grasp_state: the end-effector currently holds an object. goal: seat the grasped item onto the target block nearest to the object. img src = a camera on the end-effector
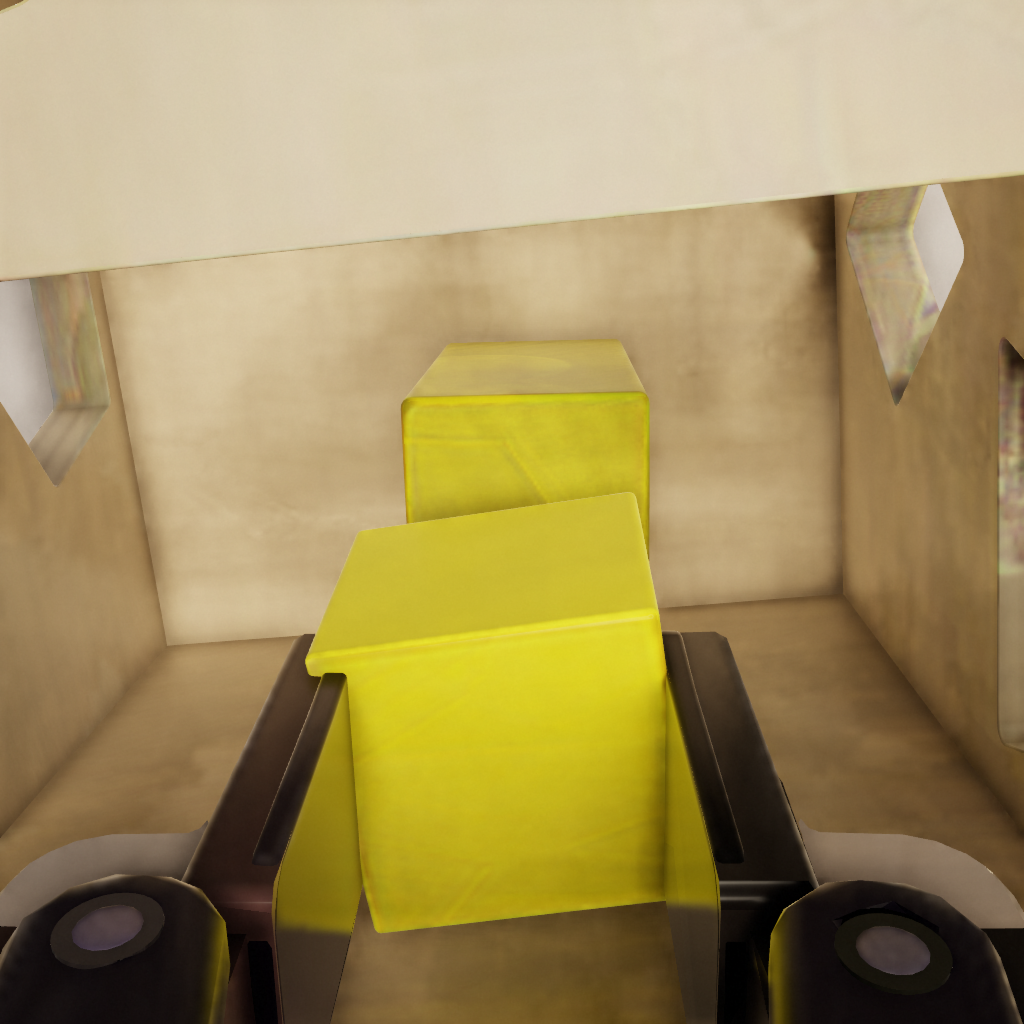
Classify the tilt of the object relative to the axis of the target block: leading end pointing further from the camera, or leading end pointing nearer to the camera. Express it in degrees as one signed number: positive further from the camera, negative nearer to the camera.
-6
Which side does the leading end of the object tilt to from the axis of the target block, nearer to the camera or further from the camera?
Nearer
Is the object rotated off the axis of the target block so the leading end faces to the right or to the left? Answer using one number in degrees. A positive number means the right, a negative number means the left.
-1
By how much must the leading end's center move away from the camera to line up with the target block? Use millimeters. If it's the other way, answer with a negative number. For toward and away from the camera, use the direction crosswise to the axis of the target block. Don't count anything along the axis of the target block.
-9
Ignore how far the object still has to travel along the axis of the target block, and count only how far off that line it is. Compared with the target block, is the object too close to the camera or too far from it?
Too far
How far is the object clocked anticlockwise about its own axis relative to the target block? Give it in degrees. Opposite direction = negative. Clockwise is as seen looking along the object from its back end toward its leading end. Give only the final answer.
+8
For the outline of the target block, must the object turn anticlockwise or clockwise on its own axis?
Clockwise
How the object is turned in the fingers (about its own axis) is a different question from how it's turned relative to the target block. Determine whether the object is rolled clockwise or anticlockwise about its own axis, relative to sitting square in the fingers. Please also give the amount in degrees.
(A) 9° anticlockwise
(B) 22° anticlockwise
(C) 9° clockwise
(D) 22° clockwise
A
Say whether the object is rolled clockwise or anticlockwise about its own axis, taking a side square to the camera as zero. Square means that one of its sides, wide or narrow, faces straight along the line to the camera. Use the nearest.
Anticlockwise
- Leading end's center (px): x=516, y=632
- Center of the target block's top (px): x=527, y=516
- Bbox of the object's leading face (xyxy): [355, 489, 667, 762]
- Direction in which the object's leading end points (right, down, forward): [0.03, -0.37, 0.93]
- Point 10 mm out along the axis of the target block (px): x=525, y=540
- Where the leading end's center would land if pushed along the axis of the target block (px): x=520, y=588
